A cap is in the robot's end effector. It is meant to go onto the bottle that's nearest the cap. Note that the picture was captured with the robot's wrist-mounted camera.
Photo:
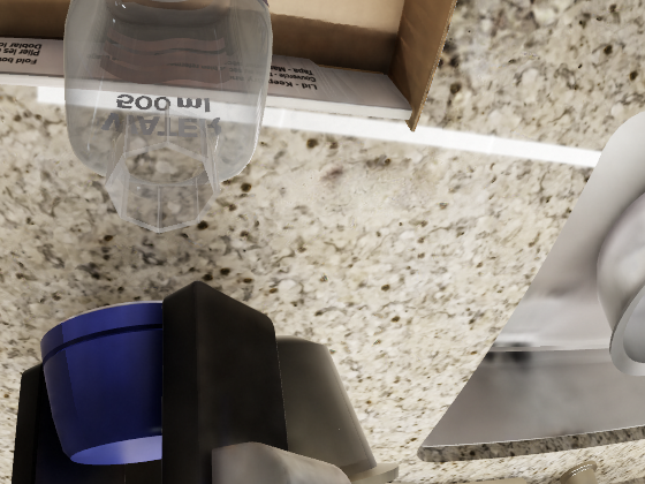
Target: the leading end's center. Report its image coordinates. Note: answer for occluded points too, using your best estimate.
(127, 333)
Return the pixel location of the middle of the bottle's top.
(163, 189)
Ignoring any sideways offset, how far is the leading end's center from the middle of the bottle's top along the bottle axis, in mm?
41.5 mm
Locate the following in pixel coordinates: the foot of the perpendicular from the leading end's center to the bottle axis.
(159, 331)
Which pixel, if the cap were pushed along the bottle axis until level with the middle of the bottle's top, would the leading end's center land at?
(137, 191)
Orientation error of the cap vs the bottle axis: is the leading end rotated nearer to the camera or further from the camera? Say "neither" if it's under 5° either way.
Nearer
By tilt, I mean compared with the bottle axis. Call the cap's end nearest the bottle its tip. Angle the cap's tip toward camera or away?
away
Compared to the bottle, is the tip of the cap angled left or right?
Left.
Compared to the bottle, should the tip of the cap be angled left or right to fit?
Right.
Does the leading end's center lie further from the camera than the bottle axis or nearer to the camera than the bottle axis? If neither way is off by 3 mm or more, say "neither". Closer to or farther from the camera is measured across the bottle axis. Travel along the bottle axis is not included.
neither
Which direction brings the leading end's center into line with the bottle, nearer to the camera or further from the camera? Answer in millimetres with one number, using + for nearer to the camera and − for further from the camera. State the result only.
0.8
